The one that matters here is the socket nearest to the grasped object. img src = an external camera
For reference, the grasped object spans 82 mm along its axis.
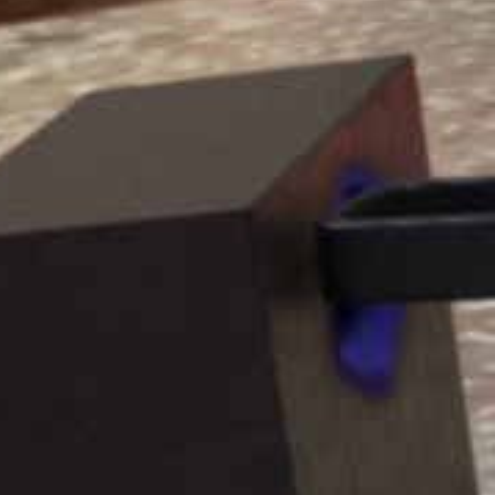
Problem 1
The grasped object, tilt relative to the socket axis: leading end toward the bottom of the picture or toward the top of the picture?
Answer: Up
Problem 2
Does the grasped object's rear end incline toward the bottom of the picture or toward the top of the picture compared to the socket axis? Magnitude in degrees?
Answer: Down, 3°
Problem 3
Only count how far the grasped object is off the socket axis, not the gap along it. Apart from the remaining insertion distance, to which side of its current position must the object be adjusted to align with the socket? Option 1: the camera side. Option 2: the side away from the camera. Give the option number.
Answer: 2
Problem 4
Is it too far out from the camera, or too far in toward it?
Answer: Too far in toward the camera, 17.9 mm.
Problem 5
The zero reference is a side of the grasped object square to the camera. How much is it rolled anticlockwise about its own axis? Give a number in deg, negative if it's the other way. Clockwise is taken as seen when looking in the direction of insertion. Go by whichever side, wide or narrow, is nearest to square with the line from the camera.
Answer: 11
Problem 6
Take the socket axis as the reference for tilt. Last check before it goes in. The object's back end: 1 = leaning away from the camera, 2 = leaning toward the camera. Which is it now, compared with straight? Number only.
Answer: 2
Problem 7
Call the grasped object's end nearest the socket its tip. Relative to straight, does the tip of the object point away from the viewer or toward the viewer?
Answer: away
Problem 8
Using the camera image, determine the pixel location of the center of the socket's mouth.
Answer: [364, 280]
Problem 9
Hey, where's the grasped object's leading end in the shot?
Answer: [342, 242]
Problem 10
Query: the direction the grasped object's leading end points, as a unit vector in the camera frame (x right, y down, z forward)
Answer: [-0.85, 0.01, 0.53]
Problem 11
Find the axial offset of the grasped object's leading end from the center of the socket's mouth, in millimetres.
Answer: 2.5 mm
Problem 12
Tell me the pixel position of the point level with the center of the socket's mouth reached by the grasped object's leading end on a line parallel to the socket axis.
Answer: [323, 244]
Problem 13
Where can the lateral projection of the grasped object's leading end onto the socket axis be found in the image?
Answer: [383, 278]
